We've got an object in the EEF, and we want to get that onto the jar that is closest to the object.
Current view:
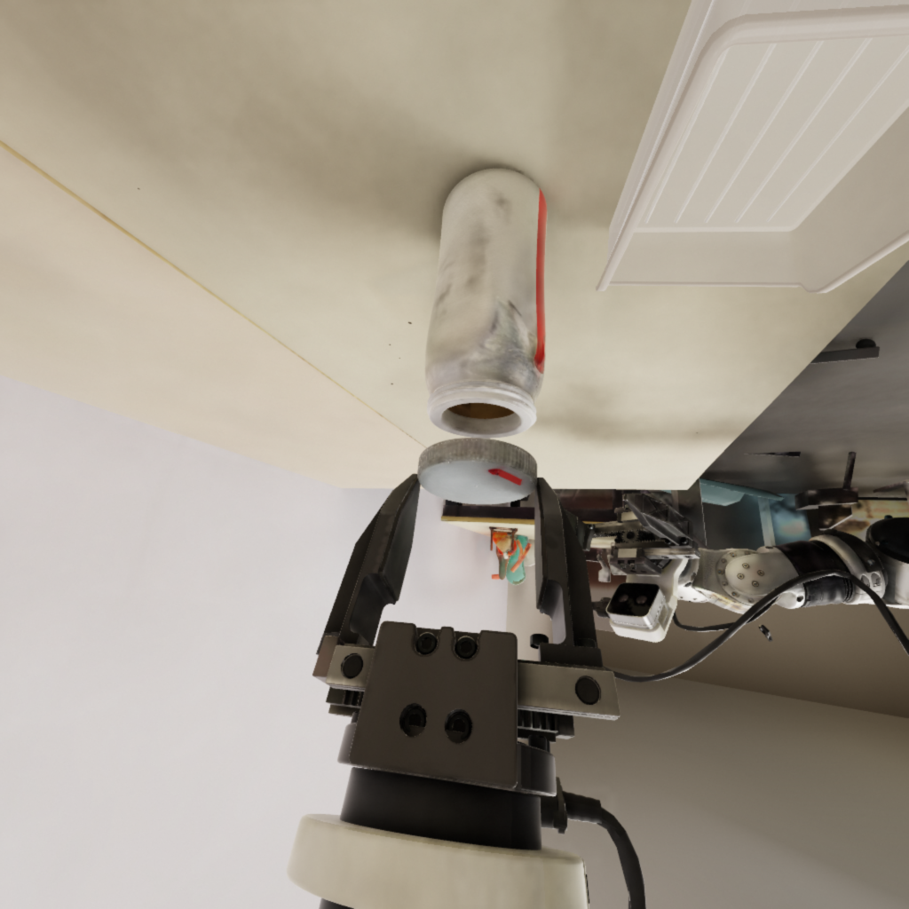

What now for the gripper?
Tilt the object's rear end 10° further from the camera, pivoting on its leading end. Shift the object 11.4 mm nearer to the camera. Then guide it straight on.
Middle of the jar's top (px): (480, 421)
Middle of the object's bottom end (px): (477, 465)
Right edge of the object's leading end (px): (536, 469)
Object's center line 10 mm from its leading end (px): (476, 487)
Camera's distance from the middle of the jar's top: 15.3 cm
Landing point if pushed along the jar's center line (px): (479, 430)
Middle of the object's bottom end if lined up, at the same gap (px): (477, 458)
